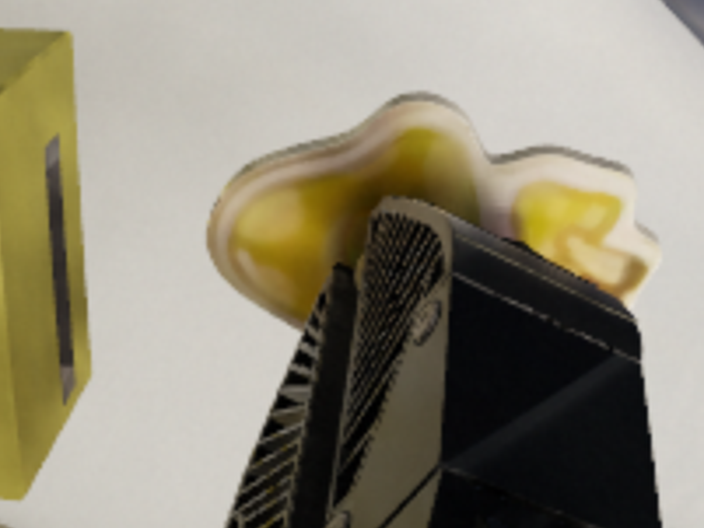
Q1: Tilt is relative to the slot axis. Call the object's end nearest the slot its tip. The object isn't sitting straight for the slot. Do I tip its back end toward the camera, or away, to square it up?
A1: Away
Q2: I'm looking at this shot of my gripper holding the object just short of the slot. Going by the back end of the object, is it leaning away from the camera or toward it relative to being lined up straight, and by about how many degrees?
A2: Toward the camera, 2°
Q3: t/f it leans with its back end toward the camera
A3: true
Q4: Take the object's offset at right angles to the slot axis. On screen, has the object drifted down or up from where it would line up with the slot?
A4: Up
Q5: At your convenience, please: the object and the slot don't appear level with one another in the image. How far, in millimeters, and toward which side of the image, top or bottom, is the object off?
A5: Toward the top, 7 mm
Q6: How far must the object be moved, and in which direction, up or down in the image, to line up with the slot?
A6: 7 mm down
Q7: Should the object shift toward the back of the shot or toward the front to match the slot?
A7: Toward the front
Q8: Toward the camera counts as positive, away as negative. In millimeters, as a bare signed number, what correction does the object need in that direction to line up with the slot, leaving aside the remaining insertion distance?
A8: 9
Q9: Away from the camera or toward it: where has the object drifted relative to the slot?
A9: Away from it
